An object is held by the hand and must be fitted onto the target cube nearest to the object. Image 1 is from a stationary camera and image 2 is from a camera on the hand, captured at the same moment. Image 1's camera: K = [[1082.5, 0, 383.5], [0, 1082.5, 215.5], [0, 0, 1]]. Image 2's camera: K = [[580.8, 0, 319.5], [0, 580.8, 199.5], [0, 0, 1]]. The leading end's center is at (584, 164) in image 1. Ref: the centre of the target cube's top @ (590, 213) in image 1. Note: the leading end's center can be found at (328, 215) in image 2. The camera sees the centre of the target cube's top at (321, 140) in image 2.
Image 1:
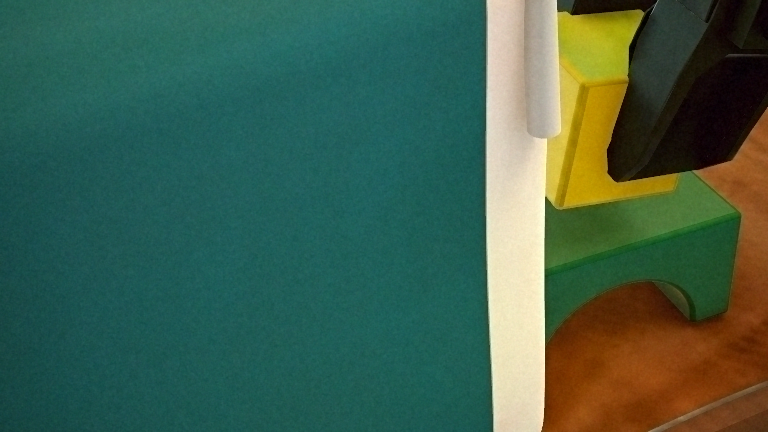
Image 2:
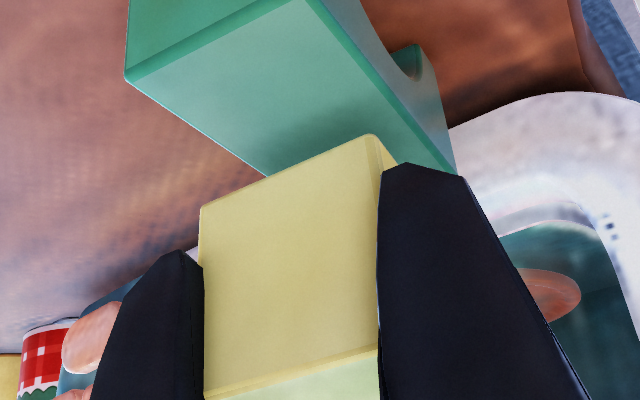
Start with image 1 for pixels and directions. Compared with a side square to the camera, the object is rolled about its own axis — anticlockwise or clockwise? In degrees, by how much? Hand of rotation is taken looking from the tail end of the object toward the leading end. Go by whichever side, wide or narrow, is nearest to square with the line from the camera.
35° anticlockwise
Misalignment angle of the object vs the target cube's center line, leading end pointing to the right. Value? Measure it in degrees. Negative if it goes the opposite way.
-9
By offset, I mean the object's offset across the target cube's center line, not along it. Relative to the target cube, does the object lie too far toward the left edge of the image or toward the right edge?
It lies too far toward the left edge.
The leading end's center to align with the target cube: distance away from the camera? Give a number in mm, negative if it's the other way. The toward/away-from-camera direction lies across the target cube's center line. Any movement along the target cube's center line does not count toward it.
0
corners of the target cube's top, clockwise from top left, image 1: (440, 213), (670, 148), (745, 212), (495, 288)
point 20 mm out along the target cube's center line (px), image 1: (593, 137)
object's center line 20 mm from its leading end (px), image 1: (602, 84)
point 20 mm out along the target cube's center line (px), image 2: (334, 251)
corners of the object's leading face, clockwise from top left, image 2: (196, 204), (372, 127), (446, 225), (297, 277)
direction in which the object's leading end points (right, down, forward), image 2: [-0.08, -0.81, 0.59]
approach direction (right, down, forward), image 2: [-0.09, -0.89, 0.45]
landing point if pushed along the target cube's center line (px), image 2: (320, 146)
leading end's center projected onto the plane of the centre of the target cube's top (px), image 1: (582, 212)
